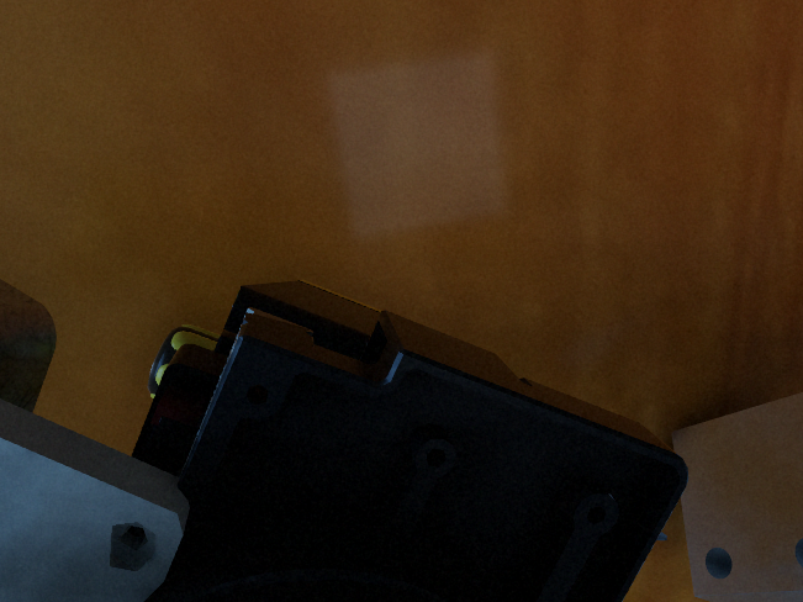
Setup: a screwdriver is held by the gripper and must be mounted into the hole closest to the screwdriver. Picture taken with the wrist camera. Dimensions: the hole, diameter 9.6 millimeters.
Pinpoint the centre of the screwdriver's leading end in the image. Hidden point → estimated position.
(665, 538)

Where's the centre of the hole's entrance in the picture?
(718, 562)

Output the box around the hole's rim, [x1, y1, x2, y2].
[705, 547, 732, 578]

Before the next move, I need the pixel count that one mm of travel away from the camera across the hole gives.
2.9

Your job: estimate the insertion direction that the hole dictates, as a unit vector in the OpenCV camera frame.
[0.88, 0.39, 0.27]

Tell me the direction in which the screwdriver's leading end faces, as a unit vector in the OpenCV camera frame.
[0.92, 0.37, 0.16]

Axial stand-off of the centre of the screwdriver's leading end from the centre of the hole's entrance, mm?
25.6 mm

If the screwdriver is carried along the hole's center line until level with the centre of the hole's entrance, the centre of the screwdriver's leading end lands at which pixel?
(723, 558)

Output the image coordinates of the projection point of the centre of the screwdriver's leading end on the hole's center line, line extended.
(660, 542)

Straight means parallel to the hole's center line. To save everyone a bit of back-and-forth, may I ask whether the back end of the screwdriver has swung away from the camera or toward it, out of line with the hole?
Away

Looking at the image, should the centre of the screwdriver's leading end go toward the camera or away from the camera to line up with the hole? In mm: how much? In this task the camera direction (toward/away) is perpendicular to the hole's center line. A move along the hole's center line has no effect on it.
1.7 mm away

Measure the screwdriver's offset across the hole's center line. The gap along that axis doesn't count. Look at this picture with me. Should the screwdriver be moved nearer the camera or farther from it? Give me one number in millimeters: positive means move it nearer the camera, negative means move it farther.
-1.7 mm

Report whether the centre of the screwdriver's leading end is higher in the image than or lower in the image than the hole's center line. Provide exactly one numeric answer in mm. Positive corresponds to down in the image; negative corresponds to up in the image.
-1.8

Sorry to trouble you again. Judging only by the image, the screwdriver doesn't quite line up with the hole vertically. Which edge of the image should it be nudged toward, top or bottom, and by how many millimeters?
Bottom, 1.8 mm

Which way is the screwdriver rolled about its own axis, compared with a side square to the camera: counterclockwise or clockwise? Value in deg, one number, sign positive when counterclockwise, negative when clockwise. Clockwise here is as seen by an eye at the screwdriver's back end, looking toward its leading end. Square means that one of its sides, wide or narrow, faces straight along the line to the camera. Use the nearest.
22
